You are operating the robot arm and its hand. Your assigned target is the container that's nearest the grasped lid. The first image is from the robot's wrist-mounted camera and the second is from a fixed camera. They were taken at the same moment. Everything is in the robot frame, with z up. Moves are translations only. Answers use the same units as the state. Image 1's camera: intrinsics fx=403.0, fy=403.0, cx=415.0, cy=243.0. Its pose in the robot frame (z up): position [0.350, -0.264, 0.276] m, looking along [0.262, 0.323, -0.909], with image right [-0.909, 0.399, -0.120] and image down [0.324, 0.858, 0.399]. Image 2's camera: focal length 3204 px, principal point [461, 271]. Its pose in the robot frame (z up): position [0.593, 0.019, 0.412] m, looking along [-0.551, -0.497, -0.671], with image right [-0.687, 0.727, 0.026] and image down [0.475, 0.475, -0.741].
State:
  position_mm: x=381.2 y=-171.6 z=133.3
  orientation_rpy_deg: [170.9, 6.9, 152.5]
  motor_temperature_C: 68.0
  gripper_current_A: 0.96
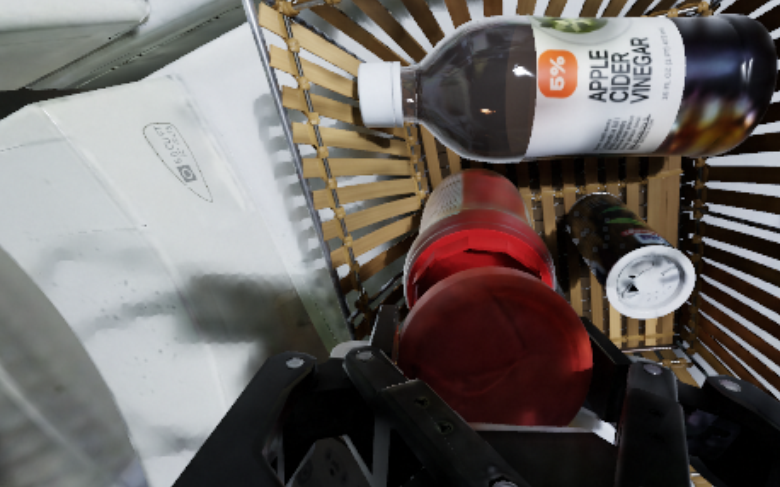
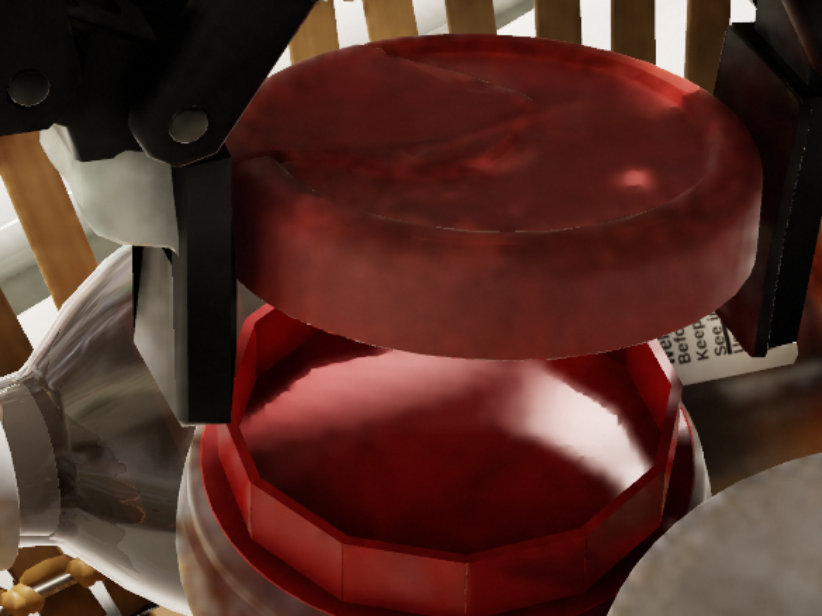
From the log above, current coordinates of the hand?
x=381.2 y=-171.6 z=133.3
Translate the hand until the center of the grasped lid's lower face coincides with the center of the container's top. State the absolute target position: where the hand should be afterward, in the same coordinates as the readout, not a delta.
x=383.4 y=-174.4 z=106.5
